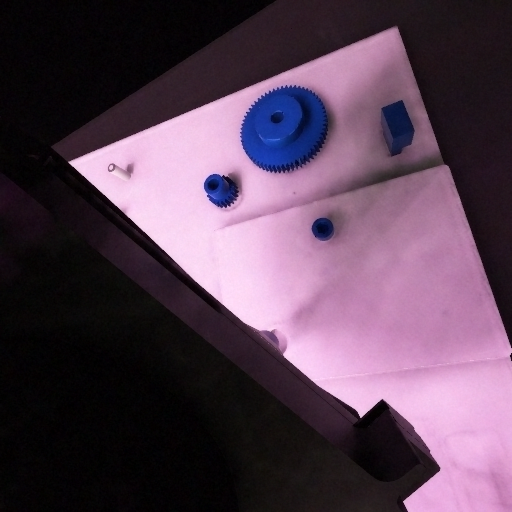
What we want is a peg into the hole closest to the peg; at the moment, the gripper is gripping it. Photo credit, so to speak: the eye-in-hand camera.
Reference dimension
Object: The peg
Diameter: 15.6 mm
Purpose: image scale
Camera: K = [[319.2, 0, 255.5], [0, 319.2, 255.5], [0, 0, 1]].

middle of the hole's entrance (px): (273,342)
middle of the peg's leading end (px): (265,344)
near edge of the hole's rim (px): (286,338)
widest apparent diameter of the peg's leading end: 30 px
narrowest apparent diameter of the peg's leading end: 28 px
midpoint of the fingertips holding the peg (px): (253,352)
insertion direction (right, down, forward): [0.33, 0.17, 0.93]
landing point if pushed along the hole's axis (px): (278,340)

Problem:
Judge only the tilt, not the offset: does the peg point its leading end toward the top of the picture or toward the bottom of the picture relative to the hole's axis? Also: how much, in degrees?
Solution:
Hard to tell from this view: probably between 22° up and 10° down. A closer look or another angle would help.

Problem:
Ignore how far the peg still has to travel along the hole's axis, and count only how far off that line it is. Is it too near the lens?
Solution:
Yes

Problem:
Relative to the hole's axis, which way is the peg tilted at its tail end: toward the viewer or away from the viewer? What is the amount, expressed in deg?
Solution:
Hard to tell from this view: somewhere between 10° toward and 22° away. I'd look again from closer, or from another side.

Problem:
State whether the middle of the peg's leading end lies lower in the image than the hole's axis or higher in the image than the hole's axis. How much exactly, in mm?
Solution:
0 mm
